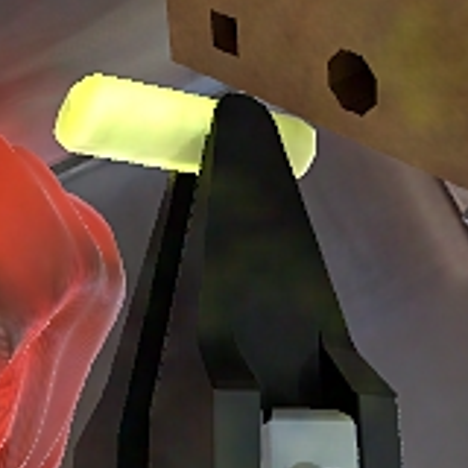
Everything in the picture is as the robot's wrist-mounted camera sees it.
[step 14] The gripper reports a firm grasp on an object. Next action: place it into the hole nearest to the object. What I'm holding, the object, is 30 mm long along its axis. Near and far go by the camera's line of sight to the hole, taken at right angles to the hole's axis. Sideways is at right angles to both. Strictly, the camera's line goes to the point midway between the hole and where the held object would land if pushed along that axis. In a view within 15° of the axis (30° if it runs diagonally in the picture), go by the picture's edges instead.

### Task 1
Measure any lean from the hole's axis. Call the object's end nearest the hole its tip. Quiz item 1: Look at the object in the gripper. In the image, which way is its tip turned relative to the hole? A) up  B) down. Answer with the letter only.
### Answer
B
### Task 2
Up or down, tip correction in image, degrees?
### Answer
Up 31°
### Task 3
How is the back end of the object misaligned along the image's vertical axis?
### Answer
Tilted up
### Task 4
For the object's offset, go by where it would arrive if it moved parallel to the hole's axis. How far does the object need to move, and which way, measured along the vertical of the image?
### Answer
5.2 mm toward the top
